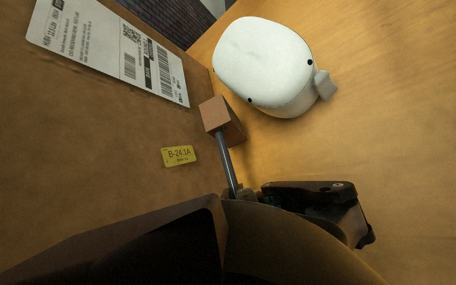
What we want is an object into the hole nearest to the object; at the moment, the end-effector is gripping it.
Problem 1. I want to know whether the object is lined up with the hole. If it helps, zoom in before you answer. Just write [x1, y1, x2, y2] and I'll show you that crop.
[150, 90, 250, 190]
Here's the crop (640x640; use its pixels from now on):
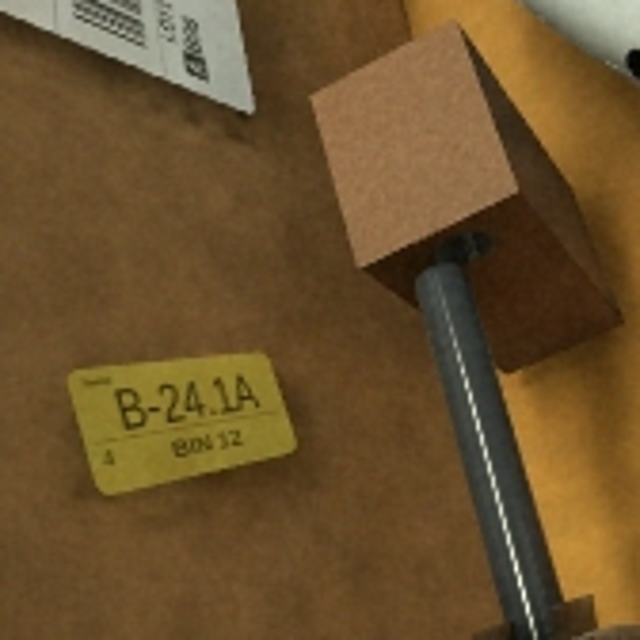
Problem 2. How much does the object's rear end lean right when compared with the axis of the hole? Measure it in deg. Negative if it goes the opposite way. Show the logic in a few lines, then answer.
Leading end at (439, 275)
50 mm back along its center line: (504, 503)
If it were straight, that would be at (512, 507)
The difference has a component of 6.4 px left
At about 5.54 px/mm, that's 6.4 / 5.54 = 1.2 mm
Its rear end leans asin(1.2 / 50) = 1° that way, so its leading end points right
=> -1
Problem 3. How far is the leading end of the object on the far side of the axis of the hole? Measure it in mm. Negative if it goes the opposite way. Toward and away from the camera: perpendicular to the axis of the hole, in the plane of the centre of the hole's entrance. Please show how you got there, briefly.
Leading end at (439, 275), hole at (464, 249)
Gap along the axis ≈ 2.7 mm
Pushed straight in, it lands at (435, 263)
Its miss has a component of 5.0 px farther from the camera
Scale that way ≈ 2.38 px/mm
Offset = 5.0 / 2.38 = 2.1 mm
=> 2.1
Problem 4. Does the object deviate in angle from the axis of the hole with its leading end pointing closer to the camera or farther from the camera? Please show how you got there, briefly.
If it were straight, the object would be seen about 62° from end-on
It's seen about 58° from end-on
Its rear end leans 62 - 58 = 4° closer to the camera, so its leading end points farther from the camera
=> Farther
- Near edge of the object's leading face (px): (434, 261)
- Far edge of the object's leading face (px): (444, 288)
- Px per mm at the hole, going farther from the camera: 2.4
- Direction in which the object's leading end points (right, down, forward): [-0.26, -0.85, 0.46]
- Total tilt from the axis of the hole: 4°
